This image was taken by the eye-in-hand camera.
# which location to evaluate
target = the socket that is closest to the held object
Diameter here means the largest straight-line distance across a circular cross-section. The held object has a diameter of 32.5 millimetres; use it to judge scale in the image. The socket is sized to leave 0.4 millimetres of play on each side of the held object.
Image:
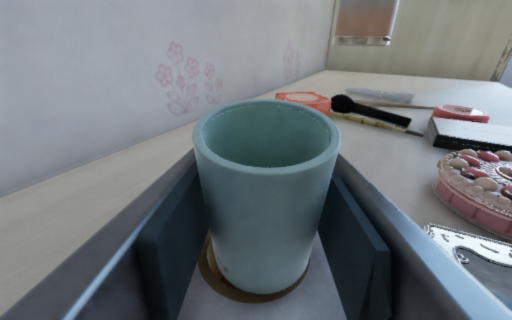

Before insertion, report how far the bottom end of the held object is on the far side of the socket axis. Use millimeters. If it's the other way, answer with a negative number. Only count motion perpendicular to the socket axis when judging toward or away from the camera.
-2
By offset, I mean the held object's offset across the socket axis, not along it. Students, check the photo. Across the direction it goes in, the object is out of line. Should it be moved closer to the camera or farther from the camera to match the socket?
Farther
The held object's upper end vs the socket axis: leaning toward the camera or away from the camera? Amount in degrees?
Toward, 9.3°
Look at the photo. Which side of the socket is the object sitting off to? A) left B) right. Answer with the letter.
B
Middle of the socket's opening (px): x=253, y=247
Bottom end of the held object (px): x=261, y=246
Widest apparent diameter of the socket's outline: 93 px
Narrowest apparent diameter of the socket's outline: 76 px
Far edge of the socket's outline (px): x=254, y=215
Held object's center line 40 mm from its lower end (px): x=264, y=154
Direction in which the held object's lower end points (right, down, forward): [-0.01, 0.79, 0.61]
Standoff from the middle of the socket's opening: 3 mm
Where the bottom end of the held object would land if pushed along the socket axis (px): x=261, y=252
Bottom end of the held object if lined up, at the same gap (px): x=253, y=242
